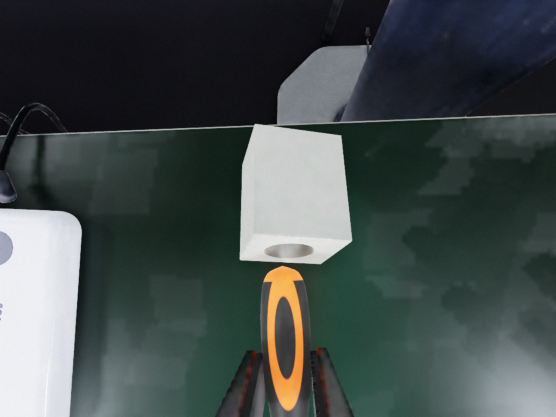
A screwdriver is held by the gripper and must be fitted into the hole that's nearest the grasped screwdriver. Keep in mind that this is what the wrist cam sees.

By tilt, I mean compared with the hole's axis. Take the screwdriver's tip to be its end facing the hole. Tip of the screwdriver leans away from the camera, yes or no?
No
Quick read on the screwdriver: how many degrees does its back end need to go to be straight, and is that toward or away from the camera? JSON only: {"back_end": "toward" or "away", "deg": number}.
{"back_end": "toward", "deg": 12}
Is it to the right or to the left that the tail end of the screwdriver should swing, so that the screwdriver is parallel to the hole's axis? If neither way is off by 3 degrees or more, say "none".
none
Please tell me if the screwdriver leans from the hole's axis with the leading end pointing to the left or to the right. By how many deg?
1 degree left
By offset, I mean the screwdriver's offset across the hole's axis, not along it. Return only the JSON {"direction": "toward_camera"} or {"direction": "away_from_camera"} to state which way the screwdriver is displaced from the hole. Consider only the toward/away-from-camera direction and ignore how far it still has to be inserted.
{"direction": "away_from_camera"}
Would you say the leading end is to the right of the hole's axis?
no
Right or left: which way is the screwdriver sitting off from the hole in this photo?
left
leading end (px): [282, 265]
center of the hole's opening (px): [289, 251]
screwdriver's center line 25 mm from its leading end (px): [285, 321]
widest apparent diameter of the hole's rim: 50 px
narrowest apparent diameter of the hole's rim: 15 px
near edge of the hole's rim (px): [289, 243]
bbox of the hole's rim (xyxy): [263, 243, 314, 258]
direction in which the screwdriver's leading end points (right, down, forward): [-0.04, -0.98, 0.20]
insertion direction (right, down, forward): [-0.02, -0.92, 0.40]
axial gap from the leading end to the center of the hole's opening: 6 mm
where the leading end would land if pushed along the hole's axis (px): [282, 253]
